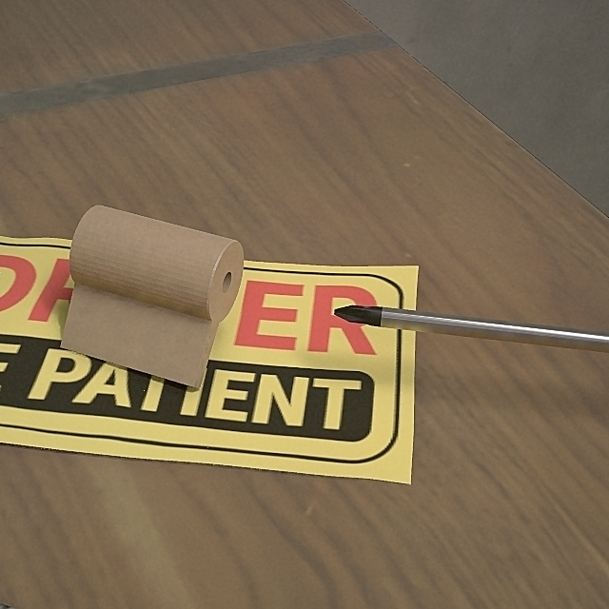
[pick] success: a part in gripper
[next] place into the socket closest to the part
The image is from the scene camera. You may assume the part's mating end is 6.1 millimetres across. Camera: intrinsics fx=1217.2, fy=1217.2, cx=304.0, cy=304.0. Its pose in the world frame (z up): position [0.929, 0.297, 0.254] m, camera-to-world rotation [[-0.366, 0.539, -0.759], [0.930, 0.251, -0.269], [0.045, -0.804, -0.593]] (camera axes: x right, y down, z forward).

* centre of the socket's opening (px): [226, 282]
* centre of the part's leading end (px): [334, 311]
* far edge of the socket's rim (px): [230, 283]
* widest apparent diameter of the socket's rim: 22 px
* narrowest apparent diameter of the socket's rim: 7 px
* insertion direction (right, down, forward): [-0.93, -0.25, 0.27]
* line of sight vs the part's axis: 86°
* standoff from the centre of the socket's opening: 34.7 mm
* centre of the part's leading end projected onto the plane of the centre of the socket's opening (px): [226, 282]
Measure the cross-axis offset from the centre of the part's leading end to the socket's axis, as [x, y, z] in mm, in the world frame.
[-0.3, 0.0, -0.1]
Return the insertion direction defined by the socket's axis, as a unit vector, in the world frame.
[0.00, -1.00, 0.00]
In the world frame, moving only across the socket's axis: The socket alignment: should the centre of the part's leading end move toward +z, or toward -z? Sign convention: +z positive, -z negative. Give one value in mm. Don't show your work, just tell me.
-0.1
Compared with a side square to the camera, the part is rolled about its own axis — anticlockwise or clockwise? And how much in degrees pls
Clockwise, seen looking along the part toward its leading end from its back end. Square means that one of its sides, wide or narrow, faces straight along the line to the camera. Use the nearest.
anticlockwise, 9°
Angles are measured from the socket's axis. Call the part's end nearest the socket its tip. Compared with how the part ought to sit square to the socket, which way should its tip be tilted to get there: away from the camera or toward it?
Away from the camera
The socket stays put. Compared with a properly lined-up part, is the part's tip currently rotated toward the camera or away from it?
The tip is rotated 10° toward the camera.
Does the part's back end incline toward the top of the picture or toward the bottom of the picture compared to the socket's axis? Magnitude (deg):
up, 9°
